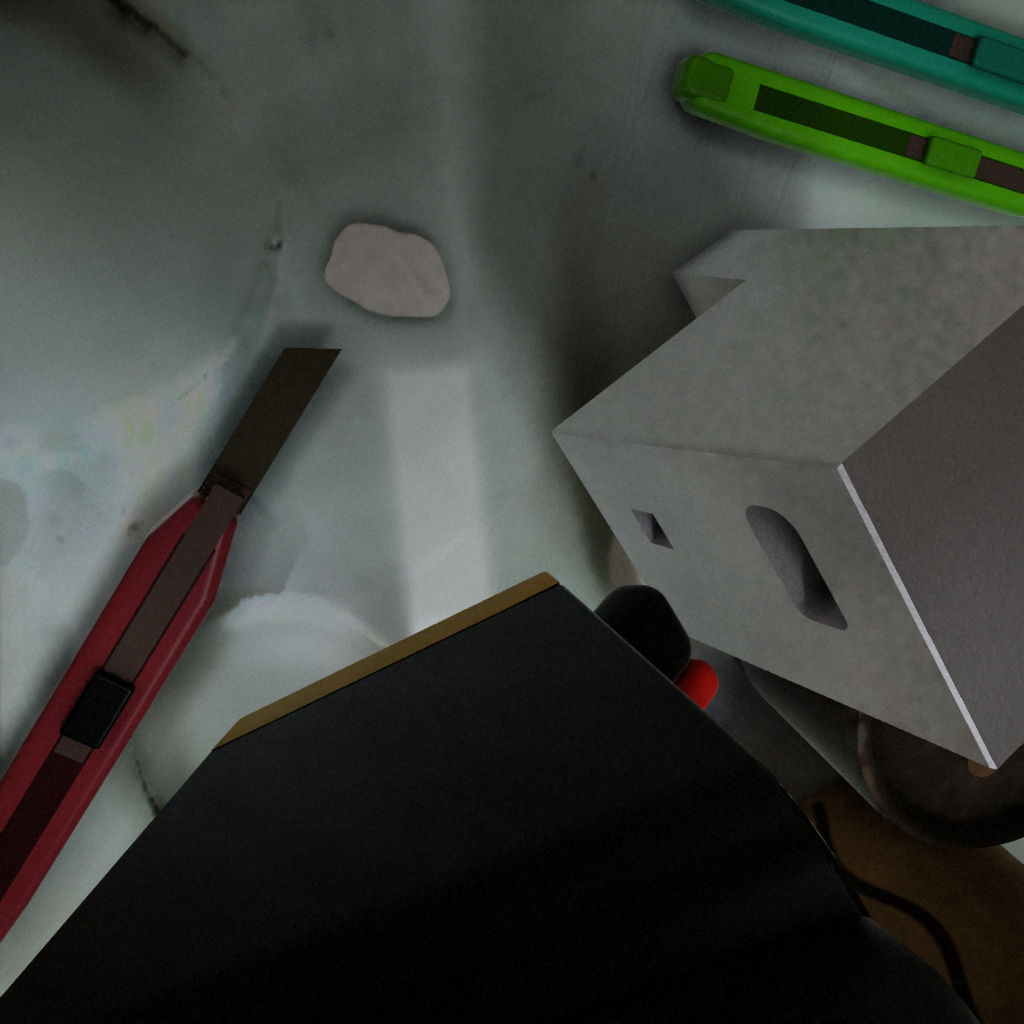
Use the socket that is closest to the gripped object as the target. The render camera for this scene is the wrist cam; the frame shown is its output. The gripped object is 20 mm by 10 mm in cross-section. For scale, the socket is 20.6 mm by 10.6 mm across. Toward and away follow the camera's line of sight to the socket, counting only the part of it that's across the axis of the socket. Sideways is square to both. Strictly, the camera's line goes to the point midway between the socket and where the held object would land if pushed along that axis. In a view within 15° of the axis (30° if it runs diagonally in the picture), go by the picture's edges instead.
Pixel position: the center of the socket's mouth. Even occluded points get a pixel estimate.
(794, 567)
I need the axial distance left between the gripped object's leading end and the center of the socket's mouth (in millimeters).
17 mm
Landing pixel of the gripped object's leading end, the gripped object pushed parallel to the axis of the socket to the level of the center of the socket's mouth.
(757, 555)
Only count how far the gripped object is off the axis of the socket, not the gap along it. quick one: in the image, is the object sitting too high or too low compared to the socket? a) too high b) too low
a
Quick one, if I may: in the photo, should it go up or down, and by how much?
Down, 4 mm
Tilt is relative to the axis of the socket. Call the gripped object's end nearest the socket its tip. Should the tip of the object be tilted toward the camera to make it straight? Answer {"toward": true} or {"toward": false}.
{"toward": true}
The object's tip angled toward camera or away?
away
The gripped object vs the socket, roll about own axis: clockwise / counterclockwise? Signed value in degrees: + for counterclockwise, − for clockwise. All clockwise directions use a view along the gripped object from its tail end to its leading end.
-1
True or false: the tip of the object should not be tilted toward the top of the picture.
True
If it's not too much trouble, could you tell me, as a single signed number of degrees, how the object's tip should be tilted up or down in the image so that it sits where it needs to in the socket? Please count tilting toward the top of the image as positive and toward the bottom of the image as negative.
-10°
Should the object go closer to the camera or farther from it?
Closer
